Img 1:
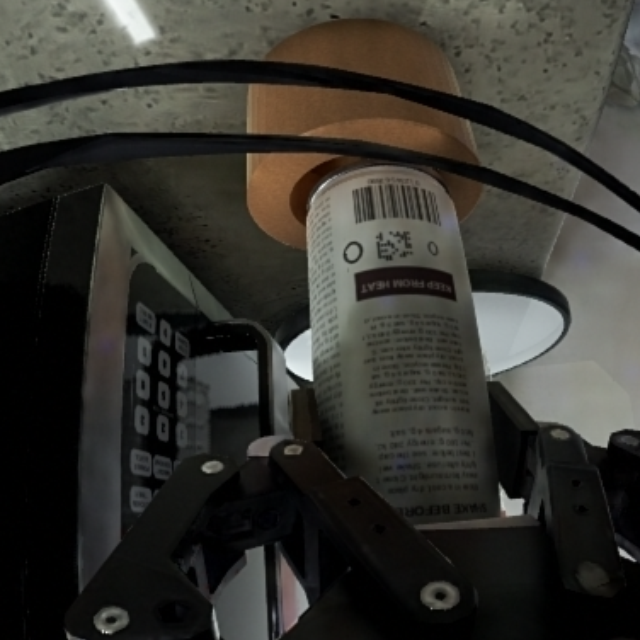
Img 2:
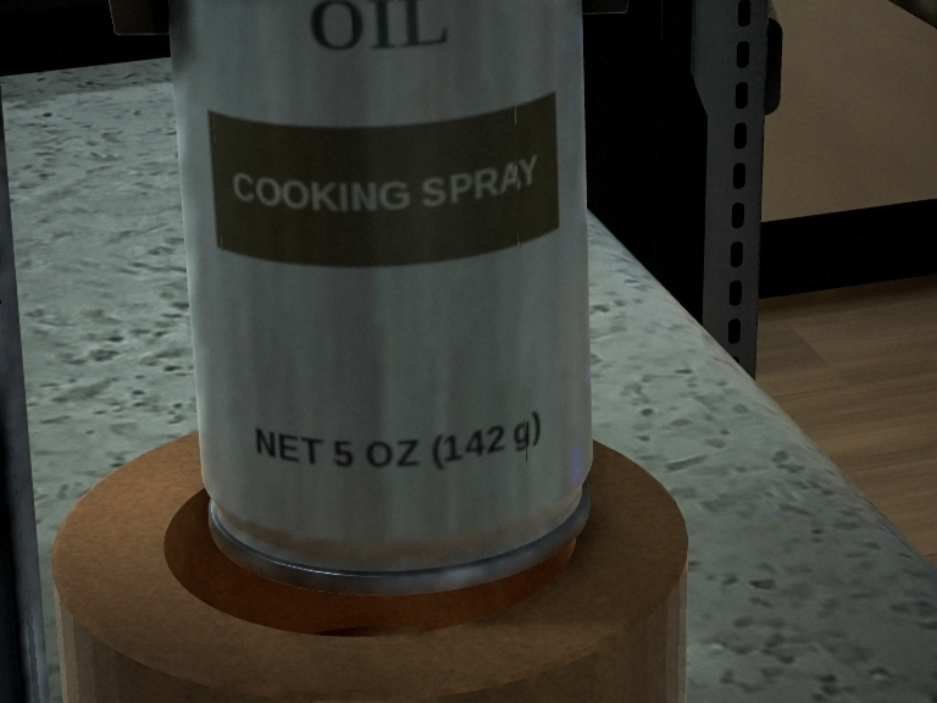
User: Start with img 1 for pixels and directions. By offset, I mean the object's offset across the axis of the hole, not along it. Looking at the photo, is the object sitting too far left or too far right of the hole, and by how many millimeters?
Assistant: Too far right, 4.3 mm
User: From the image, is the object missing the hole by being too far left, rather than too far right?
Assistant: No
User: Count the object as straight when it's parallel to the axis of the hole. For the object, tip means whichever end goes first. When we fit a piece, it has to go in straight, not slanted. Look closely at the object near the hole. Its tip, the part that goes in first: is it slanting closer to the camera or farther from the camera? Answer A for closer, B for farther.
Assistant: B
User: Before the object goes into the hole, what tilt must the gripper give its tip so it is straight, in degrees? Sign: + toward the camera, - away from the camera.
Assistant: +4°
